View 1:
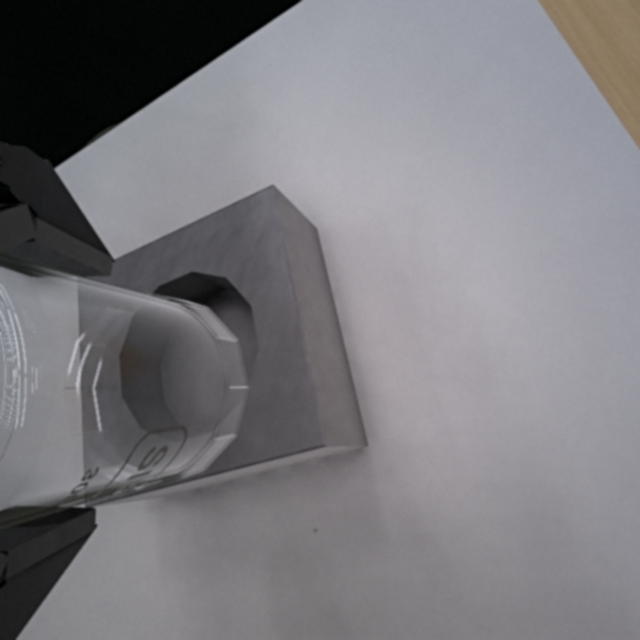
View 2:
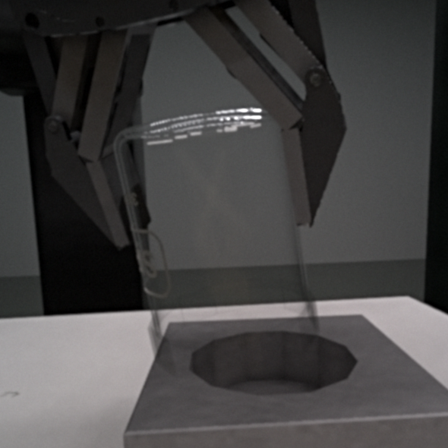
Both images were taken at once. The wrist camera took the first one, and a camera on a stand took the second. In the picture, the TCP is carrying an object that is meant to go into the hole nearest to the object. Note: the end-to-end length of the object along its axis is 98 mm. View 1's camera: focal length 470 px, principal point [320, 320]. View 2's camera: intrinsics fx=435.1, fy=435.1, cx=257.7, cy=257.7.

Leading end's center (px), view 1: [166, 387]
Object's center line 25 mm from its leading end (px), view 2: [228, 287]
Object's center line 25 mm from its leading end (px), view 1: [126, 387]
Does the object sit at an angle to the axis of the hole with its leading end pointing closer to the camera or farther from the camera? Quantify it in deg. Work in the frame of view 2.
6° farther
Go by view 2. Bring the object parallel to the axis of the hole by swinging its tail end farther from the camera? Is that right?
Yes
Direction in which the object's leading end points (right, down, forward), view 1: [0.29, 0.13, 0.95]
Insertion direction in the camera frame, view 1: [0.40, 0.24, 0.89]
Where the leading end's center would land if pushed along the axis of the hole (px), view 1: [179, 389]
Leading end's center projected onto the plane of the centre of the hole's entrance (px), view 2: [237, 355]
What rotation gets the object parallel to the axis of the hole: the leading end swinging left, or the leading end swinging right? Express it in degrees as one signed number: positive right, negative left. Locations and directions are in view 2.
-8
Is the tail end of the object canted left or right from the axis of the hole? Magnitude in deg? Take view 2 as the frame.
8° left
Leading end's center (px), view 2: [237, 338]
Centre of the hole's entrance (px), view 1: [183, 353]
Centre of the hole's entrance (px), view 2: [272, 356]
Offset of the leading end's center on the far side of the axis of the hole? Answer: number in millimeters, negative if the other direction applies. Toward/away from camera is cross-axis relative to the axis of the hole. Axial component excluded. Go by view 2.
3
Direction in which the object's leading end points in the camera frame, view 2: [0.15, 0.96, 0.25]
